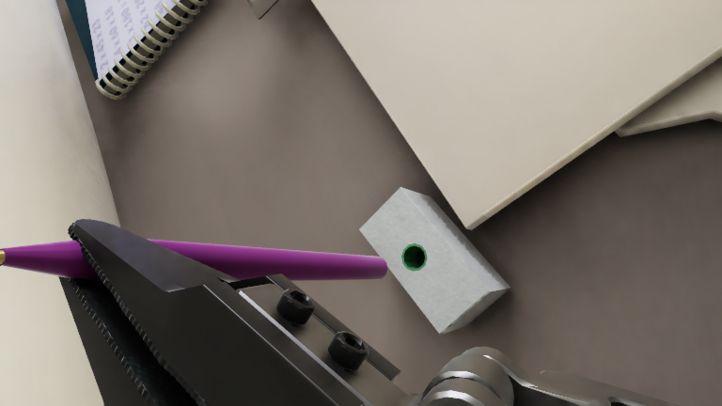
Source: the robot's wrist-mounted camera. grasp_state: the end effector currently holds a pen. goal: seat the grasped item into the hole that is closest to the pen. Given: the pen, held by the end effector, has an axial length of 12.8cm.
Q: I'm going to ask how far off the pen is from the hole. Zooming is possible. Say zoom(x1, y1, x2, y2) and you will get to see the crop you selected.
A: zoom(350, 200, 470, 320)
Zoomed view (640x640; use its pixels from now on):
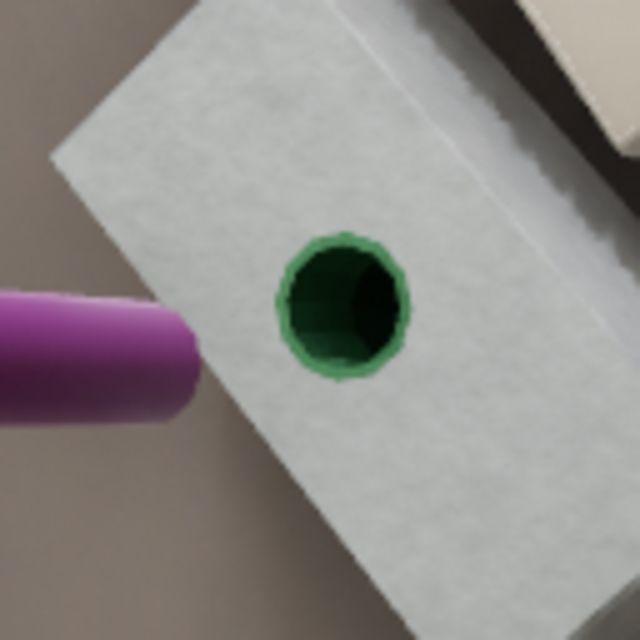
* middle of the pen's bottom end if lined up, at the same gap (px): x=171, y=302
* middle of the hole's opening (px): x=342, y=306
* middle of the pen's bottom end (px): x=146, y=364
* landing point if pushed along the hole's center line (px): x=321, y=360

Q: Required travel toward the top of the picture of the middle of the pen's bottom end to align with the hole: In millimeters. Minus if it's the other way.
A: 4.3

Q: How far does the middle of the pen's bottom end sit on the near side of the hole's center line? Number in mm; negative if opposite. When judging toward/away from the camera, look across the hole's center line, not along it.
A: -1.9

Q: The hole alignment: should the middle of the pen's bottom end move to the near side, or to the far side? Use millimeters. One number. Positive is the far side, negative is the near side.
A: -1.9
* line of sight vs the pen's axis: 27°
